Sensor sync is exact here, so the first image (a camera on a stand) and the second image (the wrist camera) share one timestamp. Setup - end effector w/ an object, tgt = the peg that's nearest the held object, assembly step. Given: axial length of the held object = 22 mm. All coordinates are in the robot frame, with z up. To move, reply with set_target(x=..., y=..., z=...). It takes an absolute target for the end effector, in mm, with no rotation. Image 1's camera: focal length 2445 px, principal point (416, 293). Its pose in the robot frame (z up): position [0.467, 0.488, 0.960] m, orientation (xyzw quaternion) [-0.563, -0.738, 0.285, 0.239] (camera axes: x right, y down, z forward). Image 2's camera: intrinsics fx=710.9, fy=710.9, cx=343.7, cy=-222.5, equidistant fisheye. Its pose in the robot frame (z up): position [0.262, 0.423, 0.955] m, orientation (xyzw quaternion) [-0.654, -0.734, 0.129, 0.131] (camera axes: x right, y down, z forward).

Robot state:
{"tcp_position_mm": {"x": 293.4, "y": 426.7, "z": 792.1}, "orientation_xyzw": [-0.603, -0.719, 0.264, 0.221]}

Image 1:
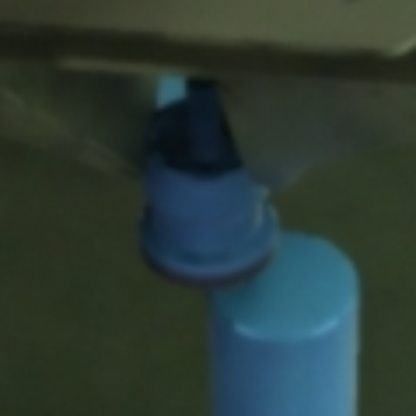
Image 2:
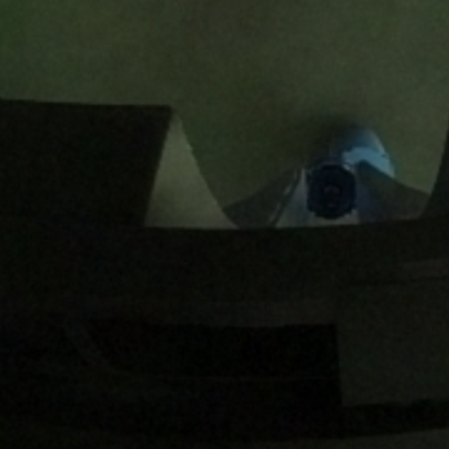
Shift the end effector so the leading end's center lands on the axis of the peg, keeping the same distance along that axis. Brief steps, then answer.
Now at {"x": 293.4, "y": 426.7, "z": 792.1}
Move by {"x": -1.3, "y": 7.6, "z": 0.0}
x: 293.4 - 1.3 = 292.1
y: 426.7 + 7.6 = 434.3
z: 792.1 + 0.0 = 792.1
So: set_target(x=292.1, y=434.3, z=792.1)

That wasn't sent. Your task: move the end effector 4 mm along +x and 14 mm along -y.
set_target(x=297.4, y=412.7, z=792.1)

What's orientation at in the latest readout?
[-0.603, -0.719, 0.264, 0.221]
